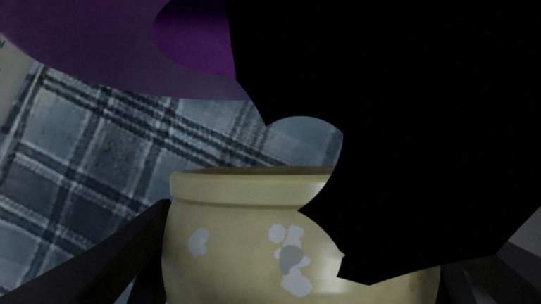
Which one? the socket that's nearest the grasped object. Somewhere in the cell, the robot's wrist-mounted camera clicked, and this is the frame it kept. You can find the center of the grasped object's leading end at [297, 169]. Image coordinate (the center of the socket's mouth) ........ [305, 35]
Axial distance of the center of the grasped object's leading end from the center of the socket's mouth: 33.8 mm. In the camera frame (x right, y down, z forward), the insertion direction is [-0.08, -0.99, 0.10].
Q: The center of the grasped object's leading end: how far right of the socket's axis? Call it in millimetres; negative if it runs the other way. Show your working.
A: Leading end at [297, 169], socket at [305, 35]
Gap along the axis ≈ 33.8 mm
Pushed straight in, it lands at [286, 54]
Its miss has a component of 20.7 px left
Scale that way ≈ 3.62 px/mm
Offset = 20.7 / 3.62 = 5.7 mm
Final answer: -5.7
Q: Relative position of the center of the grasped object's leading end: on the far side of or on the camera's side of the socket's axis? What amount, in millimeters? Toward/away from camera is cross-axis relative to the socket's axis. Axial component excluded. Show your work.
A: Leading end at [297, 169], socket at [305, 35]
Gap along the axis ≈ 33.8 mm
Pushed straight in, it lands at [286, 54]
Its miss has a component of 16.2 px away from the camera
Scale that way ≈ 1.23 px/mm
Offset = 16.2 / 1.23 = 13.2 mm
Final answer: 13.2 mm to the far side
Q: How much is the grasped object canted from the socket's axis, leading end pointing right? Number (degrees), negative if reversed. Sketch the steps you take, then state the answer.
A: Leading end at [297, 169]
30 mm back along its center line: [298, 274]
If it were straight, that would be at [307, 276]
The difference has a component of 8.6 px left
At about 3.56 px/mm, that's 8.6 / 3.56 = 2.4 mm
Its tail end leans asin(2.4 / 30) = 5° that way, so its leading end points right
Final answer: 5
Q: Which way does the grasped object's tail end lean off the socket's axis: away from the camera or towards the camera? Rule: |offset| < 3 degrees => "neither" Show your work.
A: Leading end at [297, 169]
30 mm back along its center line: [298, 274]
If it were straight, that would be at [307, 276]
The difference has a component of 1.8 px away from the camera
At about 0.68 px/mm, that's 1.8 / 0.68 = 2.6 mm
Its tail end leans asin(2.6 / 30) = 5° that way, so its leading end points towards the camera
Final answer: away
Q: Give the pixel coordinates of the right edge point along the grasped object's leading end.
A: [424, 168]
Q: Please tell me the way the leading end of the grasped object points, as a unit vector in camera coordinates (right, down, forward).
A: [-0.01, -1.00, 0.01]
